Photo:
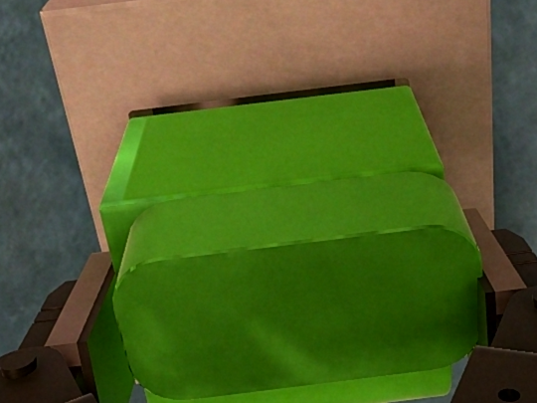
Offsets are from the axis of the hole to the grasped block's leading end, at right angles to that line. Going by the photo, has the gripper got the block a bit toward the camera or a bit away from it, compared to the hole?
A bit toward the camera, 4.0 mm.

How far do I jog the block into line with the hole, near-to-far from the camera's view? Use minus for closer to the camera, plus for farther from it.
+4.0 mm
